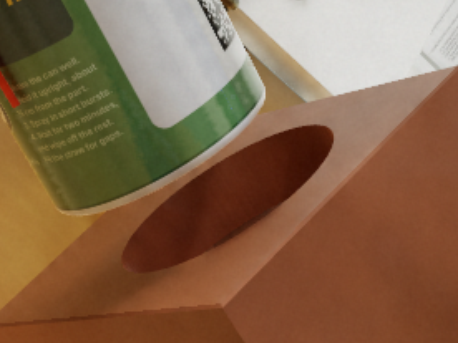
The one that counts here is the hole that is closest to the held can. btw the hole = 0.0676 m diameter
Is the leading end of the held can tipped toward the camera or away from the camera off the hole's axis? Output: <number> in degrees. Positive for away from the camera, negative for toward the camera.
1
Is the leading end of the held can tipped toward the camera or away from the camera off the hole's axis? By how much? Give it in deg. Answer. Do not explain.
away, 1 degree
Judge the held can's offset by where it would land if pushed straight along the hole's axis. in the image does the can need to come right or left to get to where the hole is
right
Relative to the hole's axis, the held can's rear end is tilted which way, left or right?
right
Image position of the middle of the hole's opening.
(224, 197)
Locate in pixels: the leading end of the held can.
(161, 152)
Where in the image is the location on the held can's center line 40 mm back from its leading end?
(89, 23)
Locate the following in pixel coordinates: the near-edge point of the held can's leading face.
(178, 181)
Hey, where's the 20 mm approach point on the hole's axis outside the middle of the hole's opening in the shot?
(187, 138)
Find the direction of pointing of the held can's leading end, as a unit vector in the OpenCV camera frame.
[0.50, 0.77, 0.39]
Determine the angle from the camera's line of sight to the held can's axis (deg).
75 degrees
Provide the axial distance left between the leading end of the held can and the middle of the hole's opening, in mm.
20.9 mm
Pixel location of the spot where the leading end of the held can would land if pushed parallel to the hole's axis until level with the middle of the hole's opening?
(200, 214)
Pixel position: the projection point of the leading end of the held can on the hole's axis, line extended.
(185, 135)
